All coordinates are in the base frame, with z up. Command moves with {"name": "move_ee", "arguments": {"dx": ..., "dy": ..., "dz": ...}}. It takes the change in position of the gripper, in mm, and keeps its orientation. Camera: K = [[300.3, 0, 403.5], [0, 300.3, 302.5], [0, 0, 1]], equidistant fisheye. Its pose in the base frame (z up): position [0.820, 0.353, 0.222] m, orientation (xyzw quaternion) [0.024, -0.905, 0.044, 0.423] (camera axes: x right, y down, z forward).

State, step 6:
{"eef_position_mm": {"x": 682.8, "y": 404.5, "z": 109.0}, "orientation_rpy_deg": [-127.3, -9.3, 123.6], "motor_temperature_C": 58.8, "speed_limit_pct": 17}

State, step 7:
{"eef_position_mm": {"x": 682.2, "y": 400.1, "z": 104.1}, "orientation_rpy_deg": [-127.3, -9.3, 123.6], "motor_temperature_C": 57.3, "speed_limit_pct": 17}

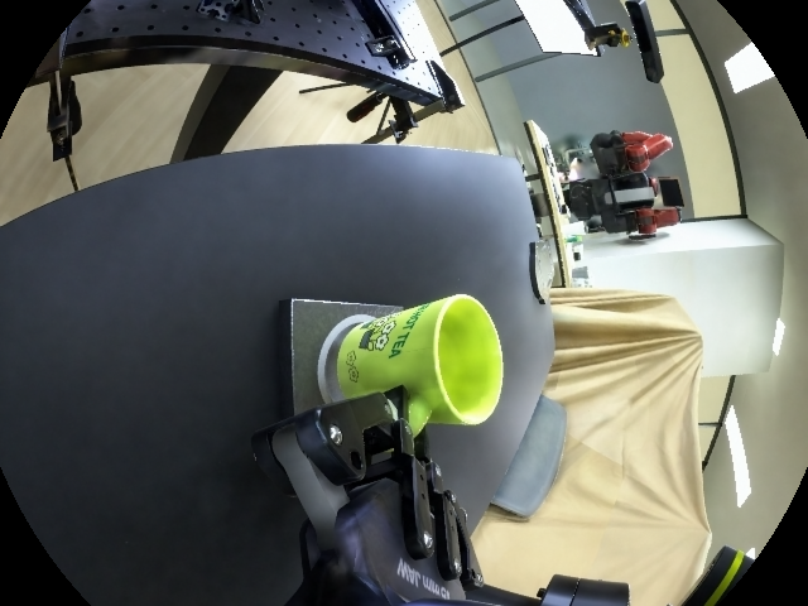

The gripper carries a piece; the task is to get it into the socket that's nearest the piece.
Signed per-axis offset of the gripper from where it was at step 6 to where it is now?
{"x": -0.6, "y": -4.4, "z": -4.9}
